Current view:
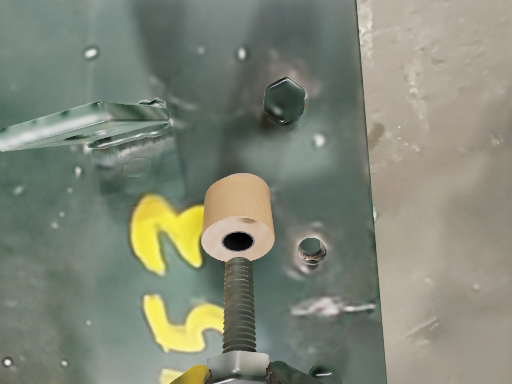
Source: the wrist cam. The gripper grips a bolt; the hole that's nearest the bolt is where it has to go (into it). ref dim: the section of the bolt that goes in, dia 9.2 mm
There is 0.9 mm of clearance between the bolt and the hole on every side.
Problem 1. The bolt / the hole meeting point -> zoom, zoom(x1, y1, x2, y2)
zoom(110, 144, 350, 384)
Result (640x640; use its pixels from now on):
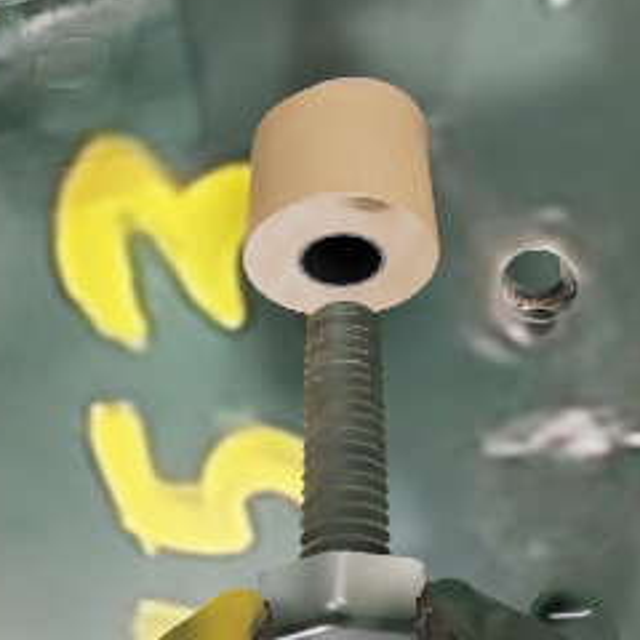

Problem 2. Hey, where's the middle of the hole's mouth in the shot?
(341, 261)

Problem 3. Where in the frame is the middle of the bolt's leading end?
(343, 318)

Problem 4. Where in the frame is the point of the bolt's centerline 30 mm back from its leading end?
(345, 582)

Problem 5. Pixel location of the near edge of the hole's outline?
(341, 235)

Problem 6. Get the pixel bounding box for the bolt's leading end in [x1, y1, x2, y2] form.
[305, 297, 380, 339]

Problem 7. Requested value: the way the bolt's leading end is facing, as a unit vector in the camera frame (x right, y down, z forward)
[-0.05, -0.69, 0.72]

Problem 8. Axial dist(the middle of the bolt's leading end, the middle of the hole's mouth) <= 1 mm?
no

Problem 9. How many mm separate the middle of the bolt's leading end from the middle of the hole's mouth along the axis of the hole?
11.5 mm

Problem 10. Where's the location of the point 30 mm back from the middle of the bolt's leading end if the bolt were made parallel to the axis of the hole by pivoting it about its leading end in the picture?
(348, 580)

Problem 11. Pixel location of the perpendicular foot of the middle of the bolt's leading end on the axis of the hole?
(342, 333)

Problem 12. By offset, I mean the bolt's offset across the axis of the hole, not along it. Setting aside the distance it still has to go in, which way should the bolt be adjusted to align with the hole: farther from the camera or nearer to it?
Farther
